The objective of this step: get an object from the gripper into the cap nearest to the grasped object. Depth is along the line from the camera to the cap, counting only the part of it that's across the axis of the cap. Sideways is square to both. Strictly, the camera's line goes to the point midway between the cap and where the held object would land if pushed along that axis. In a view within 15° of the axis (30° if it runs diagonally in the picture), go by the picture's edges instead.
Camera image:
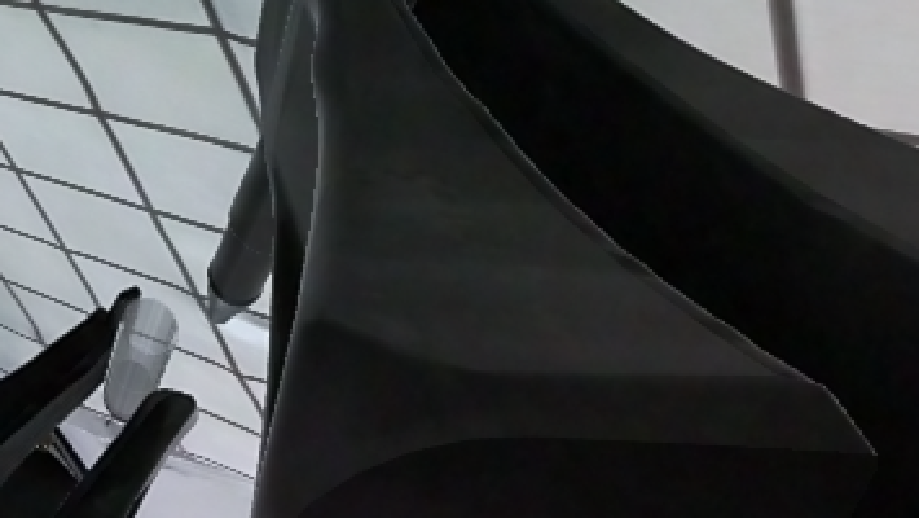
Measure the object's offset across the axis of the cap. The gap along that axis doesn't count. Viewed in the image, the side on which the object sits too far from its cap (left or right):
Right
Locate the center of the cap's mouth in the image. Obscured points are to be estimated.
(149, 326)
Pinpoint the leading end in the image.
(218, 314)
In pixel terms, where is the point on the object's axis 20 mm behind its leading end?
(240, 267)
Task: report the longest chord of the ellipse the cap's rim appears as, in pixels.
57
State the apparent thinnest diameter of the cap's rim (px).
50
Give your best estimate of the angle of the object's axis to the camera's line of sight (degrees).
22
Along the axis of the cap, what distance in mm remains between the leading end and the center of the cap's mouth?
6.8 mm
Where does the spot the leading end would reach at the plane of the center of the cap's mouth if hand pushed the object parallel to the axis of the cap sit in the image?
(212, 327)
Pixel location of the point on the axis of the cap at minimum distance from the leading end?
(154, 313)
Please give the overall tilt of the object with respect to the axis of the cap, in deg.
1
